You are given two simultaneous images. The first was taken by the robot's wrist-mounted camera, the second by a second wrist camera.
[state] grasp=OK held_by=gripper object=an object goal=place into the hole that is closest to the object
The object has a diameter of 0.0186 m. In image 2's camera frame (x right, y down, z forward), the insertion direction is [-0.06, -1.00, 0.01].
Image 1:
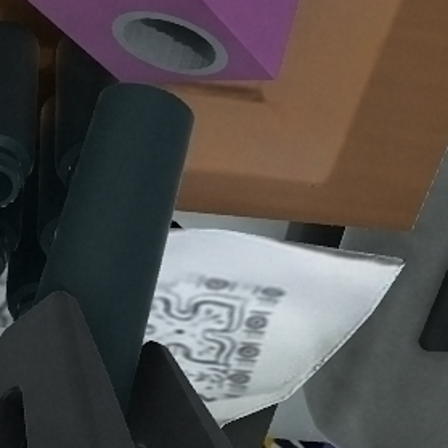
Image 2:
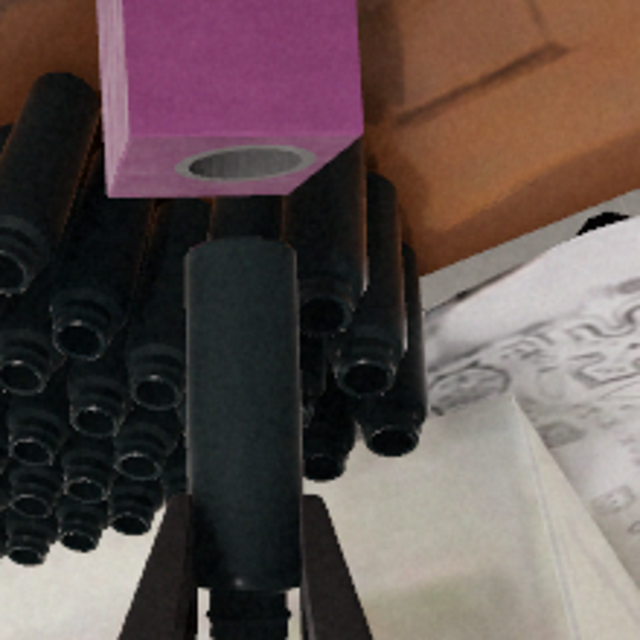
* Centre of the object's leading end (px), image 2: (240,251)
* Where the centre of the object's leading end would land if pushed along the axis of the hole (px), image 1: (170,38)

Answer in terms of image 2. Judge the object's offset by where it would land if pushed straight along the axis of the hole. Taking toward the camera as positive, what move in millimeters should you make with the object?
-2.2 mm

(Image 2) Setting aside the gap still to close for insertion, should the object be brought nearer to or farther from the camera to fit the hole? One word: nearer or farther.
farther
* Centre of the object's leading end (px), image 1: (147,107)
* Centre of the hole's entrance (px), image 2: (244,164)
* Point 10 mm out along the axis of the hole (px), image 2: (248,222)
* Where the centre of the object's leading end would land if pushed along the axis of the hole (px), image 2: (235,162)
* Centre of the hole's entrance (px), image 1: (169,44)
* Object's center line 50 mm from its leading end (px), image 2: (247,551)

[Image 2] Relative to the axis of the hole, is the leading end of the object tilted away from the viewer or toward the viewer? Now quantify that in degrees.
Away, 8 degrees

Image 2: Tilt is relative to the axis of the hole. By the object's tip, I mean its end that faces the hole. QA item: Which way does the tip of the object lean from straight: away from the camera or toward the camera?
The tip leans 8° away from the camera.
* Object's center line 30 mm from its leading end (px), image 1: (105,257)

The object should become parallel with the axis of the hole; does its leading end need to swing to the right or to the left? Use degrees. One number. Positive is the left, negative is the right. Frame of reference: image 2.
2
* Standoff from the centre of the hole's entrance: 15.2 mm
